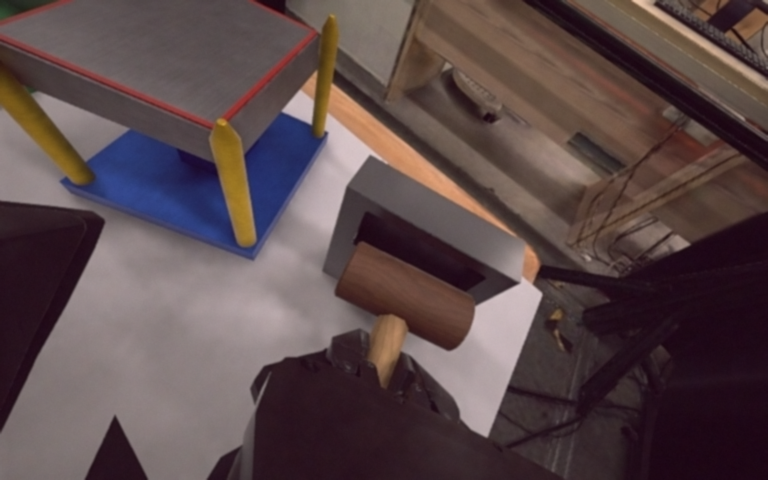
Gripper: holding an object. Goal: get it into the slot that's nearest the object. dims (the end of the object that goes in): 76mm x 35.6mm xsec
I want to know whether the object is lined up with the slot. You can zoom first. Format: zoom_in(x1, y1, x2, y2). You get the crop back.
zoom_in(330, 210, 550, 430)
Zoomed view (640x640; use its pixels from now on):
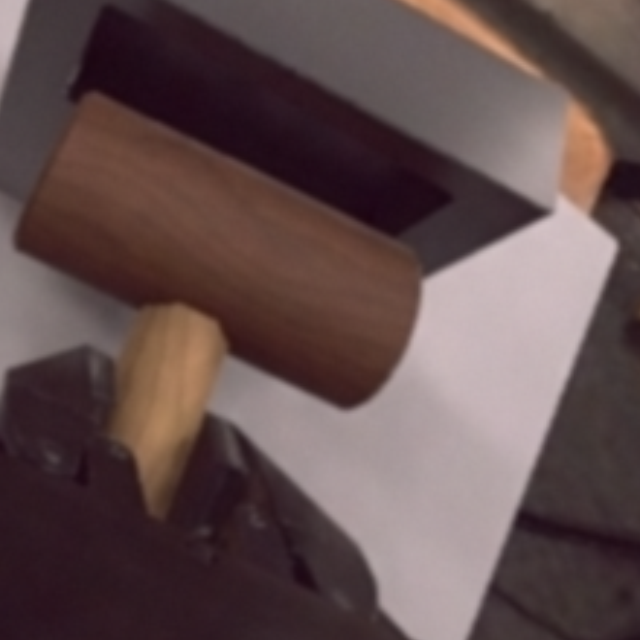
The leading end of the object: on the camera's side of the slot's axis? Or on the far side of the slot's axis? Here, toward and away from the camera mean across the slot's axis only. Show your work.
Leading end at [244, 174], slot at [243, 143]
Gap along the axis ≈ 4.7 mm
Pushed straight in, it lands at [250, 157]
Its miss has a component of 10.4 px away from the camera
Scale that way ≈ 2.54 px/mm
Offset = 10.4 / 2.54 = 4.1 mm
So: far side
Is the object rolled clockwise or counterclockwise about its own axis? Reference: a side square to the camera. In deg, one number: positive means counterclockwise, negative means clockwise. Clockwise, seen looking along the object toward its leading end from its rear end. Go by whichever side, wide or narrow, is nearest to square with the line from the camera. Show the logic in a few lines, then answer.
Across its leading end, its midline runs from [86, 96] to [400, 251]
Square to the camera, that would run from [85, 109] to [412, 243]
So it's rolled about 10° clockwise
So: -10
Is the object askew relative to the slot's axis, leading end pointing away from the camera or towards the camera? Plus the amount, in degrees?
towards, 9°
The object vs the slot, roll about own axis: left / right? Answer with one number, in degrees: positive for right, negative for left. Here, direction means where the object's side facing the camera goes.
-2
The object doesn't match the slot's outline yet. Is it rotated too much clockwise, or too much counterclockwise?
It's rotated too much counterclockwise.
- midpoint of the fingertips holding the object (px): [131, 448]
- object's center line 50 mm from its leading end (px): [153, 400]
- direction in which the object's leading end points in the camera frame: [0.39, -0.81, 0.44]
